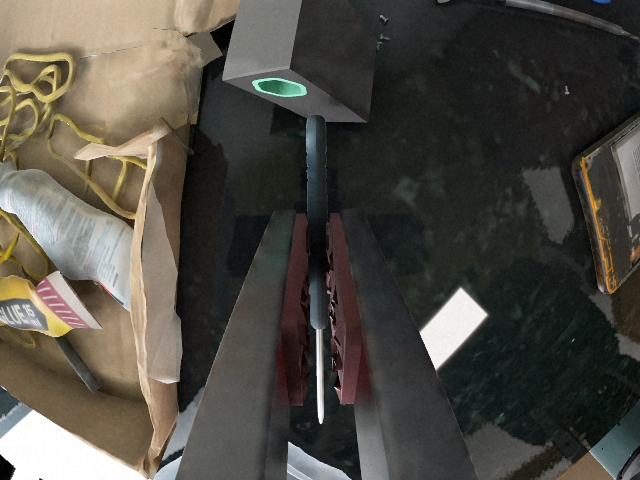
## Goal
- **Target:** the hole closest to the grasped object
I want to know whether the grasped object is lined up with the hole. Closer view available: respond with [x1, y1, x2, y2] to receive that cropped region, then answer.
[190, 40, 390, 240]
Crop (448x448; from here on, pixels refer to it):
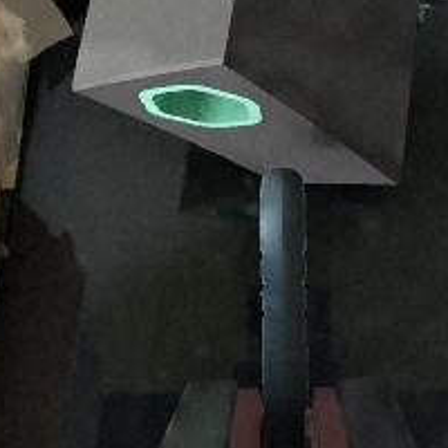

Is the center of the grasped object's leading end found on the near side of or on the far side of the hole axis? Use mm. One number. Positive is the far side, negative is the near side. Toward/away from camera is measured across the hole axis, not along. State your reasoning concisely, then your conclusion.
Leading end at [282, 171], hole at [201, 107]
Gap along the axis ≈ 5.2 mm
Pushed straight in, it lands at [288, 126]
Its miss has a component of 7.2 px to the far side
Scale that way ≈ 2.82 px/mm
Offset = 7.2 / 2.82 = 2.6 mm
So: 2.6

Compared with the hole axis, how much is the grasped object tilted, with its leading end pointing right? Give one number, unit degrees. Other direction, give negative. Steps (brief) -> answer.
Leading end at [282, 171]
20 mm back along its center line: [284, 356]
If it were straight, that would be at [258, 354]
The difference has a component of 25.5 px right
At about 9.44 px/mm, that's 25.5 / 9.44 = 2.7 mm
Its back end leans asin(2.7 / 20) = 8° that way, so its leading end points left
So: -8

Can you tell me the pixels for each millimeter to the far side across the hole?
3.0

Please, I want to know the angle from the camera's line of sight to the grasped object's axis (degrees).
74°

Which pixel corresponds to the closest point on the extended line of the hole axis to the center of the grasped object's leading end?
[193, 154]

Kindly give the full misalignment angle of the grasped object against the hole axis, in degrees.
8°
